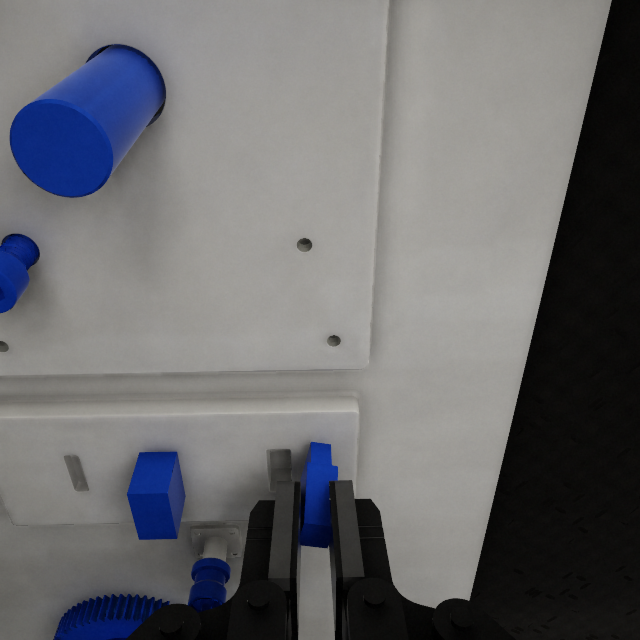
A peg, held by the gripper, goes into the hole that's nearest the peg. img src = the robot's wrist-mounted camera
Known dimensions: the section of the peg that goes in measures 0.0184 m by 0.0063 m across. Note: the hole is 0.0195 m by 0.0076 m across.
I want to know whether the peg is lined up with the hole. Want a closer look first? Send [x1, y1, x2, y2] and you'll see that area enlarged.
[190, 400, 370, 580]
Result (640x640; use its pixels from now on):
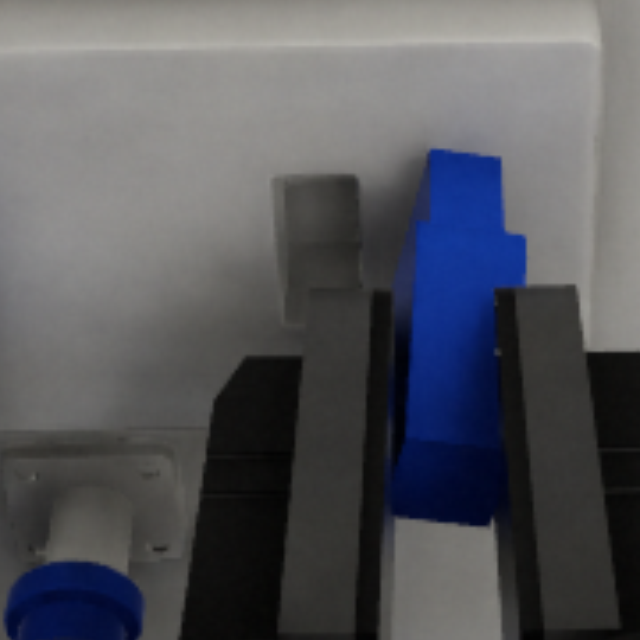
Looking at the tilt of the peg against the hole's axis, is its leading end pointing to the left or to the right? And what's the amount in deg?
Right, 1°
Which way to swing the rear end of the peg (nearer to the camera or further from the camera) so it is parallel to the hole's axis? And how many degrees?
0°
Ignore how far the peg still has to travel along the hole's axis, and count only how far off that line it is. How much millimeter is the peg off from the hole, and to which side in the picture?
11.2 mm to the right
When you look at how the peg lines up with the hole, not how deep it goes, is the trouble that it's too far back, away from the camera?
No
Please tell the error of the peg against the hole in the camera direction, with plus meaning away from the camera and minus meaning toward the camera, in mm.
-5.4 mm
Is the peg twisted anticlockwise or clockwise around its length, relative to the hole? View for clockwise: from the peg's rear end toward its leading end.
Clockwise
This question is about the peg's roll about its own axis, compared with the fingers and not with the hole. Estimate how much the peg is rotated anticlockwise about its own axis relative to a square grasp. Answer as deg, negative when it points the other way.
-12
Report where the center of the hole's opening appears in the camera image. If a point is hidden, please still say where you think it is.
[318, 253]
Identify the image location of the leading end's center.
[444, 226]
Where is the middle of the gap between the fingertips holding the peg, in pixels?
[444, 435]
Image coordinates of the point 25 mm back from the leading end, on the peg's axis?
[447, 465]
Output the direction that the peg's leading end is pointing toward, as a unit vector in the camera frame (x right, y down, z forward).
[-0.02, -0.55, 0.83]
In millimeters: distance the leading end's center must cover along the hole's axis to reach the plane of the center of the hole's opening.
1.8 mm
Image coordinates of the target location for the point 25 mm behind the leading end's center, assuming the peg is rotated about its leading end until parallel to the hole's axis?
[450, 466]
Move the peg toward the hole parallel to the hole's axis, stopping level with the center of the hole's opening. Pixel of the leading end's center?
[444, 211]
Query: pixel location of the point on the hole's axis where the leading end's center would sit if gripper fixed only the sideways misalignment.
[317, 268]
